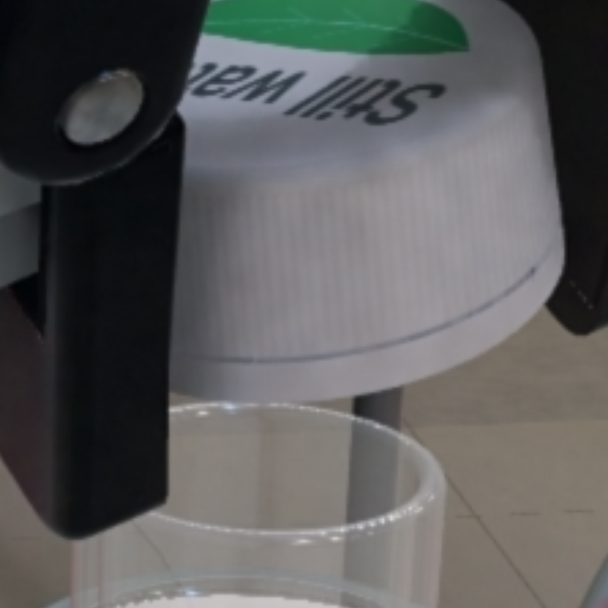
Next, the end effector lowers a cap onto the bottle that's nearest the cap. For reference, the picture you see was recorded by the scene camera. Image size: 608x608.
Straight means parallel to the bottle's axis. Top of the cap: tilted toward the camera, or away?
Toward

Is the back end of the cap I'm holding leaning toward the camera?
Yes.

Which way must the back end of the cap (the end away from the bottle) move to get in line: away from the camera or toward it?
Away from the camera

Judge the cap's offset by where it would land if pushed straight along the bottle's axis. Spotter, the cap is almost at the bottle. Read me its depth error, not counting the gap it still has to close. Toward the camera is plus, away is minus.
-1.3 mm

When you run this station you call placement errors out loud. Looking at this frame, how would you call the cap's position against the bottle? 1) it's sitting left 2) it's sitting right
2

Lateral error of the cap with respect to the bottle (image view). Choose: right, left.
Right

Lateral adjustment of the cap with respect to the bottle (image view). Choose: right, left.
Left

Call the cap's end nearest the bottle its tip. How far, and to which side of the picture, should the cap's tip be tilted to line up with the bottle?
10° to the left
